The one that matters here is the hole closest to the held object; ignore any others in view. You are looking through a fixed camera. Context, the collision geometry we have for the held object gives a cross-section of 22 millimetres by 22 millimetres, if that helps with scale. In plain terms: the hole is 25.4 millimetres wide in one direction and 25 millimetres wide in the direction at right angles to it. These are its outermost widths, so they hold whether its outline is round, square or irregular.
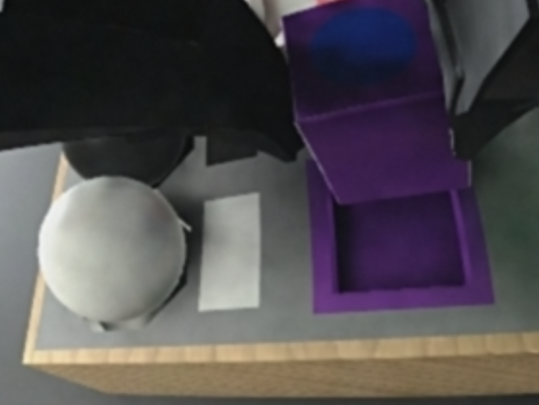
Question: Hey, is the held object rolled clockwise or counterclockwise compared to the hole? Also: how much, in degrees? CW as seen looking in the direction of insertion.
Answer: 0°
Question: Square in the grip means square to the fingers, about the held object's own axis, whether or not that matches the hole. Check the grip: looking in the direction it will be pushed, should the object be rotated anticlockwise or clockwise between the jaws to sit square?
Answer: It should be rotated clockwise between the jaws.
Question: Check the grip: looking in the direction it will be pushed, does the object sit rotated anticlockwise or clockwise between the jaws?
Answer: It sits rotated anticlockwise between the jaws.
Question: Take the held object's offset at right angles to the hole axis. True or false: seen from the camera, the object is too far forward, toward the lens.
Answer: False
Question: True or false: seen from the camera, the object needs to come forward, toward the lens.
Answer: True
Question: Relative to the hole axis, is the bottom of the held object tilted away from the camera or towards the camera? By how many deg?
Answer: 1° away
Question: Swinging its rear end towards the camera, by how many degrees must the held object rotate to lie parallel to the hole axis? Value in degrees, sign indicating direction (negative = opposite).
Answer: -1
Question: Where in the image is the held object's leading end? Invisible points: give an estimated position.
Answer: (394, 140)
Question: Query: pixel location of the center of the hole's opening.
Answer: (395, 222)
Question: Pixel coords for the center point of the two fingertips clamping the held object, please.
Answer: (376, 76)
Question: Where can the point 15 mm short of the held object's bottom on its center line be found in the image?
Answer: (374, 78)
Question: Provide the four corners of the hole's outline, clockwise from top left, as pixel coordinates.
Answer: (323, 171), (450, 157), (472, 286), (329, 292)
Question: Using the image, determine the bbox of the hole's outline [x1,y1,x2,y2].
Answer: [323, 157, 472, 292]
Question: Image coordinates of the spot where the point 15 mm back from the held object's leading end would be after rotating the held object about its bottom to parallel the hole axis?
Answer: (382, 75)
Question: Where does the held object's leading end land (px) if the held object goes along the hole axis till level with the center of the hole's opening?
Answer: (399, 179)
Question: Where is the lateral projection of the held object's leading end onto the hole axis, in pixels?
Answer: (390, 185)
